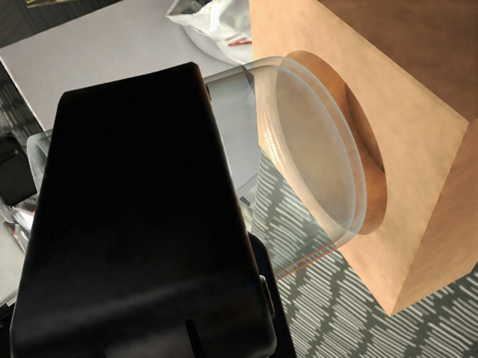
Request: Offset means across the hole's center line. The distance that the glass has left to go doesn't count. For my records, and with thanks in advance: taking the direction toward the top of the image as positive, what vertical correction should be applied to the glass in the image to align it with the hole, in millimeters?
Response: -1 mm

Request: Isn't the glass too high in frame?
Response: Yes

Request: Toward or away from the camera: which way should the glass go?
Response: Away from the camera

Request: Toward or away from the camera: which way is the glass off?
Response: Toward the camera
